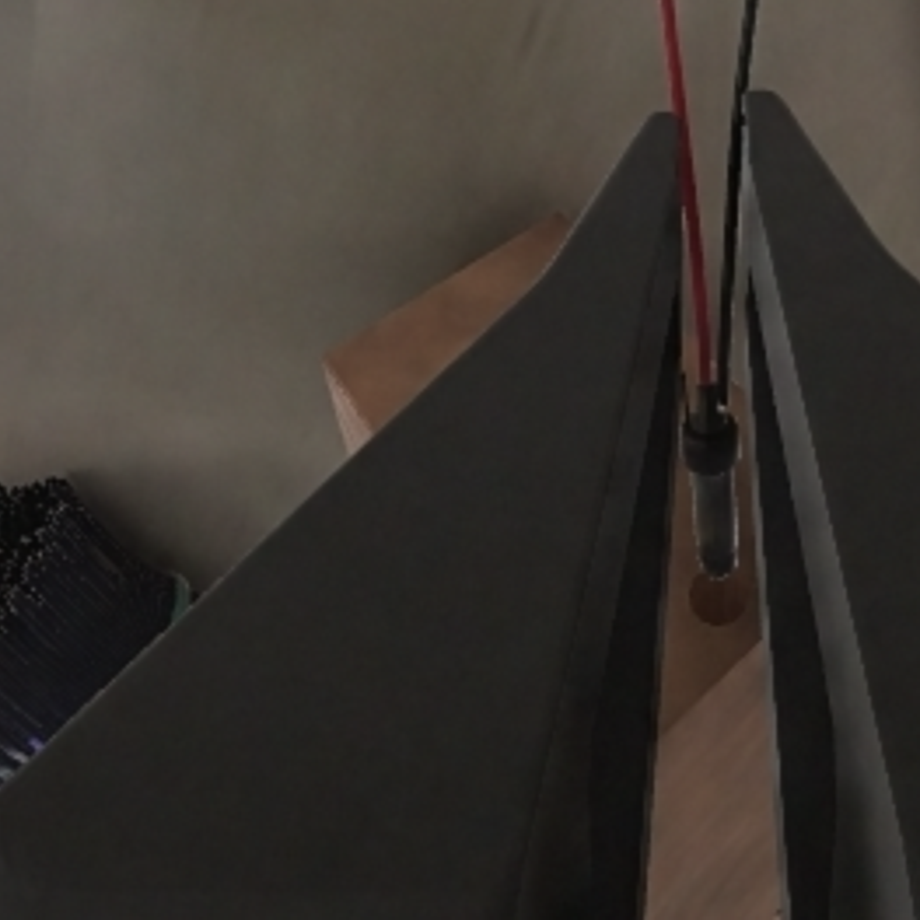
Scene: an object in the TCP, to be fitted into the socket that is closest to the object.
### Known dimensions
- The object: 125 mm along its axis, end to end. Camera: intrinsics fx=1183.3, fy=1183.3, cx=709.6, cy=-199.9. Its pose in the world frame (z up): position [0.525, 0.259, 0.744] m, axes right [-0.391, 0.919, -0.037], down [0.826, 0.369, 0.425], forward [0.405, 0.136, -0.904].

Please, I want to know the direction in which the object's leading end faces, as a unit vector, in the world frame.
[0.84, 0.43, 0.33]

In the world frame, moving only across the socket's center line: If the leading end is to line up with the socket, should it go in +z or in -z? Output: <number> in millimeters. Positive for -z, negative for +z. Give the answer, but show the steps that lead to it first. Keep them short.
Move right ≈ 0.1 mm, along [-0.44, 0.89, -0.12]
Move away from the camera ≈ 9.0 mm, along [0.05, -0.11, -0.99]
z: 0.1 × -0.12 + 9.0 × -0.99 = -8.9 mm
So: 8.9

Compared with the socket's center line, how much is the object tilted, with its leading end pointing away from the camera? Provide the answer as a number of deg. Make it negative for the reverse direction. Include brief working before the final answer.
If it were straight, the object would be seen about 32° from end-on
It's seen about 51° from end-on
Its rear end leans 51 - 32 = 19° away from the camera, so its leading end points toward the camera
So: -19

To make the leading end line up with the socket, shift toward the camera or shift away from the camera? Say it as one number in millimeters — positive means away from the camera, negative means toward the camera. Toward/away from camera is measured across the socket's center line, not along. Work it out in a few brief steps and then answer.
Leading end at [718, 568], socket at [722, 593]
Gap along the axis ≈ 18.7 mm
Pushed straight in, it lands at [728, 684]
Its miss has a component of 91.1 px toward the camera
Scale that way ≈ 10.1 px/mm
Offset = 91.1 / 10.1 = 9.0 mm
So: 9.0

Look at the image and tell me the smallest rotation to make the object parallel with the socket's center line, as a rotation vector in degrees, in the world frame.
[-9, 17, -1]

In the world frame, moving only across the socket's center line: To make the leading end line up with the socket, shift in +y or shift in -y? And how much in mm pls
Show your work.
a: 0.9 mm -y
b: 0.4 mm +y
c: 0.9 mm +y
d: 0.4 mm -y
Move right ≈ 0.1 mm, along [-0.44, 0.89, -0.12]
Move away from the camera ≈ 9.0 mm, along [0.05, -0.11, -0.99]
y: 0.1 × 0.89 + 9.0 × -0.11 = -0.9 mm
So: a

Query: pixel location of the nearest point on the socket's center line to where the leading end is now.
[712, 479]

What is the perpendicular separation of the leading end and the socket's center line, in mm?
9.0 mm
